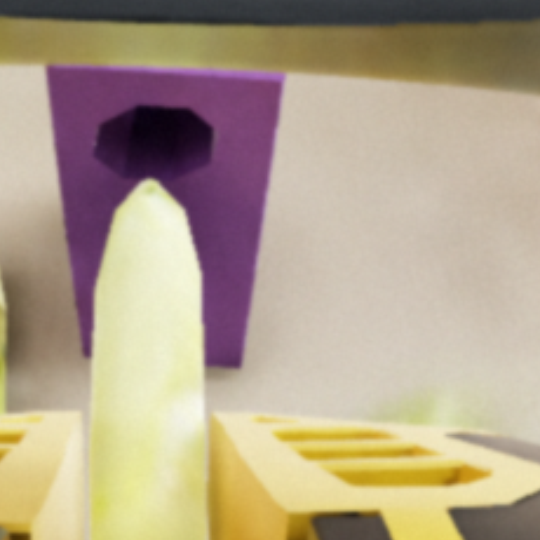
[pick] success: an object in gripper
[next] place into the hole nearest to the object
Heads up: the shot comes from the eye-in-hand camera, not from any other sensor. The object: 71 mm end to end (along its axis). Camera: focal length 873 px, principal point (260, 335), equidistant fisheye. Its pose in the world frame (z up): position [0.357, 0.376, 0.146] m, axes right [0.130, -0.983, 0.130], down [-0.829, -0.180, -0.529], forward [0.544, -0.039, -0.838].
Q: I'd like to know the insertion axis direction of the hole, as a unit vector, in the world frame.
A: [0.99, 0.11, 0.00]
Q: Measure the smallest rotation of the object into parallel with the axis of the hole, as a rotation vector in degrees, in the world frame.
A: [-2, 14, -5]
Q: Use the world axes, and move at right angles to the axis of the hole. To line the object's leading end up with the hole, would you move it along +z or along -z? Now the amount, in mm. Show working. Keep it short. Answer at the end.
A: Move right ≈ 0.0 mm, along [0.11, -0.99, -0.06]
Move farther from the camera ≈ 0.0 mm, along [-0.01, 0.06, -1.00]
z: 0.0 × -0.06 + 0.0 × -1.0 = 0.0 mm
Answer: 0.0 mm
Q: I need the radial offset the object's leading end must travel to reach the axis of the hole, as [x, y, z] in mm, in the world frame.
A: [0.0, 0.0, 0.0]
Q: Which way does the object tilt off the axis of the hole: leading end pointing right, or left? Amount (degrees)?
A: 6° left
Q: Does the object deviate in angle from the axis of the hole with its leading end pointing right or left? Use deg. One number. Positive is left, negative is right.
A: +6
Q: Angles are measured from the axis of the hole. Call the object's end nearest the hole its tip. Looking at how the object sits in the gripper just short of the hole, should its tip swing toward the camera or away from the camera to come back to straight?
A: Its tip should swing 14° away from the camera.
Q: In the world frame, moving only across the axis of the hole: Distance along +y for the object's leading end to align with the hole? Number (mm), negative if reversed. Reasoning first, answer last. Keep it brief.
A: Move right ≈ 0.0 mm, along [0.11, -0.99, -0.06]
Move farther from the camera ≈ 0.0 mm, along [-0.01, 0.06, -1.00]
y: 0.0 × -0.99 + 0.0 × 0.06 = 0.0 mm
Answer: 0.0
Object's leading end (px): (149, 182)
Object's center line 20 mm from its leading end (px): (146, 325)
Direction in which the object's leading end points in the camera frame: [-0.03, -0.95, 0.30]
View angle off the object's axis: 62°
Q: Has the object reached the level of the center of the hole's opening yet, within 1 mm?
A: No
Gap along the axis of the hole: 7.1 mm
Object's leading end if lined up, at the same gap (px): (149, 182)
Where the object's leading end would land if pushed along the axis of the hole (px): (154, 144)
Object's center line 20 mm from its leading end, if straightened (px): (132, 306)
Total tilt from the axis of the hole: 15°
